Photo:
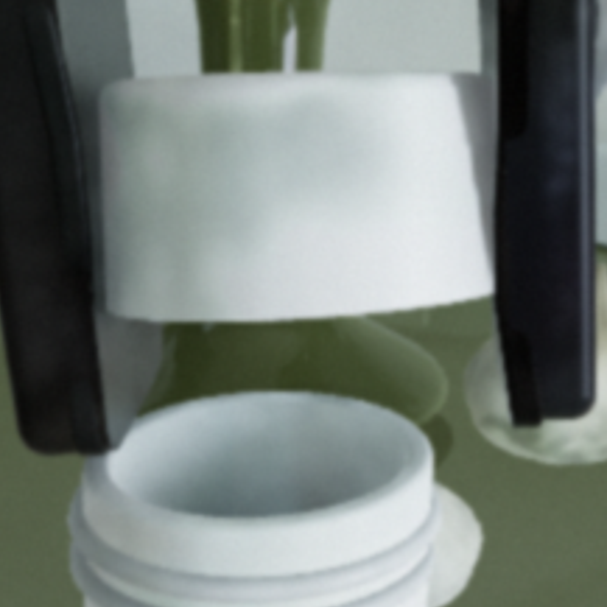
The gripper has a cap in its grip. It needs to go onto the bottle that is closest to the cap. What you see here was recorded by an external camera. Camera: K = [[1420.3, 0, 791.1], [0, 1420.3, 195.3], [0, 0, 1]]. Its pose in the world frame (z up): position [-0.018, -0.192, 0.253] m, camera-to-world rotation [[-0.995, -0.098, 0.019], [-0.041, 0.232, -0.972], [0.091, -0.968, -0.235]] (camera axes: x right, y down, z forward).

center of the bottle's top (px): x=264, y=450
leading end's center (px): x=317, y=294
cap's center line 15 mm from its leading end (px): x=308, y=103
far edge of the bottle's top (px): x=267, y=388
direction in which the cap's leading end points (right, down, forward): [0.03, 1.00, 0.06]
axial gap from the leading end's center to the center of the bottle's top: 12 mm
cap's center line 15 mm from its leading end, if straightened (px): x=319, y=107
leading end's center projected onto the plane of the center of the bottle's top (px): x=315, y=438

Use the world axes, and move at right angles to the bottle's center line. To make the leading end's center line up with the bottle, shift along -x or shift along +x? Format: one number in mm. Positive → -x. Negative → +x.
-3

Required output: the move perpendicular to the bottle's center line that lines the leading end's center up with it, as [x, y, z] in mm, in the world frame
[2.9, 3.1, 0.0]

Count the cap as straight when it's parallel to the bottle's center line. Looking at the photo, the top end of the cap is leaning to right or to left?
left

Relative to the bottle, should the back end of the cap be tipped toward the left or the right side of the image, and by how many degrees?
Toward the right side, 3 degrees

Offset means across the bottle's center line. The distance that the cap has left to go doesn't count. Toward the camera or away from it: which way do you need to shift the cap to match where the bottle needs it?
Toward

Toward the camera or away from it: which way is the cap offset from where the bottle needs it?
Away

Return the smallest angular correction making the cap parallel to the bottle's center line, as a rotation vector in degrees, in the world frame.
[-10, -7, 0]

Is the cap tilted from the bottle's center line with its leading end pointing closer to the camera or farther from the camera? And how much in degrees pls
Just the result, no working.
closer, 12°

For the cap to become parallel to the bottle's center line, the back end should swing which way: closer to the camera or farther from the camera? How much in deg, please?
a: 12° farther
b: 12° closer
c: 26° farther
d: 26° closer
b
